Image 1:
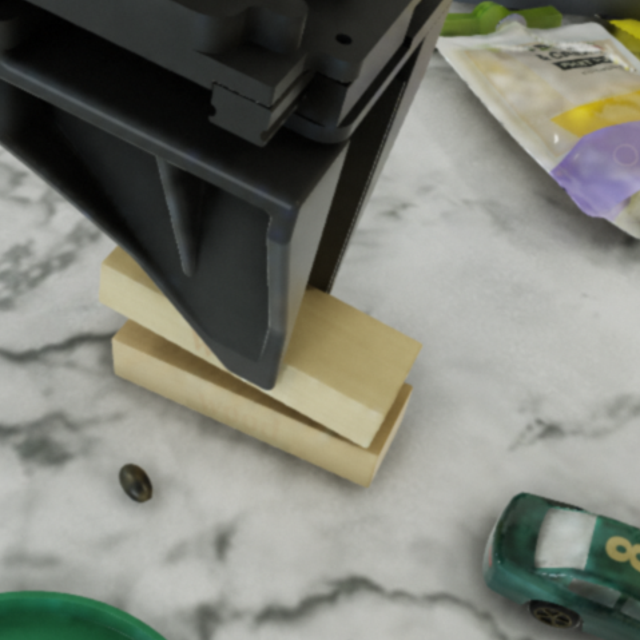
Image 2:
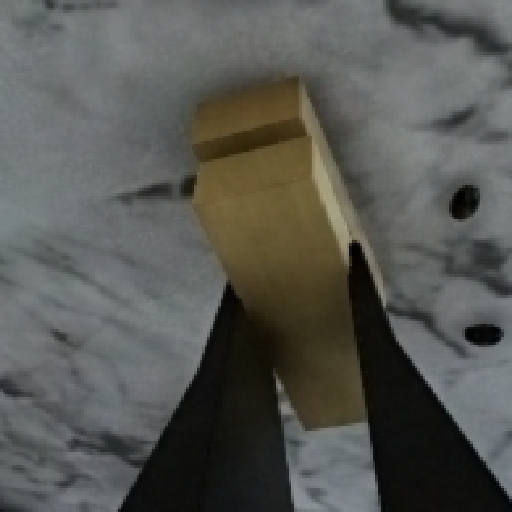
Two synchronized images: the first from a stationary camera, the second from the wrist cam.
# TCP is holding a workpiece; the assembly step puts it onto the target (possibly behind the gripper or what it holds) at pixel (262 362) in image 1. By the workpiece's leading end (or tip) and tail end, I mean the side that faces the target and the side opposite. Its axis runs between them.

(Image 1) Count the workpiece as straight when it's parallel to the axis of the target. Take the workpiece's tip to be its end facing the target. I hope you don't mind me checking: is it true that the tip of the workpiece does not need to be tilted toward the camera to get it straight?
No

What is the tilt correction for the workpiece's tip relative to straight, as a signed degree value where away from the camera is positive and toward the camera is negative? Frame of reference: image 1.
-4°

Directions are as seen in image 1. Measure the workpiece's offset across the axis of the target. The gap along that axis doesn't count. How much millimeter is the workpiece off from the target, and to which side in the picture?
3 mm to the left

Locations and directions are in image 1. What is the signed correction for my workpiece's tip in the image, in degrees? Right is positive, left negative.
7°

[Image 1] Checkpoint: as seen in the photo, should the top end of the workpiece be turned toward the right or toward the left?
left
